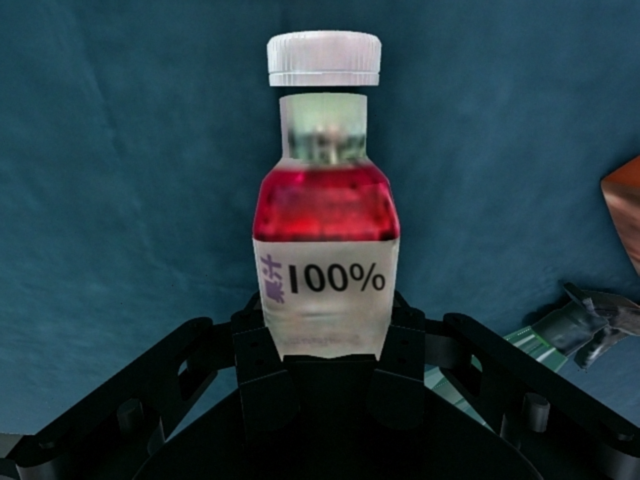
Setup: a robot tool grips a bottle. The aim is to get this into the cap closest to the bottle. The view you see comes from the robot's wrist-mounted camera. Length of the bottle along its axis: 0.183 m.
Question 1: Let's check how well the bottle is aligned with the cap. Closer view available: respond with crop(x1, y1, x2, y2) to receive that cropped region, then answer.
crop(120, 20, 450, 350)
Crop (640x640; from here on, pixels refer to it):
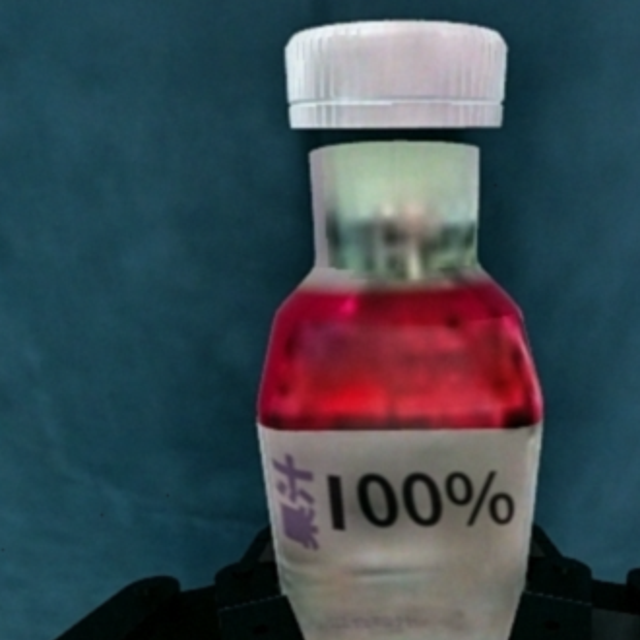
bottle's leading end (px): (393, 151)
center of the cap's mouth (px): (395, 126)
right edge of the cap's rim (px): (488, 126)
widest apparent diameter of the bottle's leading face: 169 px
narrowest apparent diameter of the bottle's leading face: 18 px
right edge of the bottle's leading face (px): (478, 149)
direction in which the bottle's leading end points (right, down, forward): [-0.02, -0.91, -0.42]
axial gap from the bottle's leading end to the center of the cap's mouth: 4 mm
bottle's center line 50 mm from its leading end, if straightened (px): (392, 378)
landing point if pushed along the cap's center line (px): (394, 126)

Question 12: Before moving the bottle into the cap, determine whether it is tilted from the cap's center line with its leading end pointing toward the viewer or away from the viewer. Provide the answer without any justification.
away

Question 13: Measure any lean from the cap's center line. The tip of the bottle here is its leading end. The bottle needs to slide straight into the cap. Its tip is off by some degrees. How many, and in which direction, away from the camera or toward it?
7 degrees, away from the camera.

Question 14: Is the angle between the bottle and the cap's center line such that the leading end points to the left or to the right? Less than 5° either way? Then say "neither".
neither

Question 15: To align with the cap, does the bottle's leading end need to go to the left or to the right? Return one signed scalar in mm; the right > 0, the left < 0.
0
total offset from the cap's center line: 2 mm
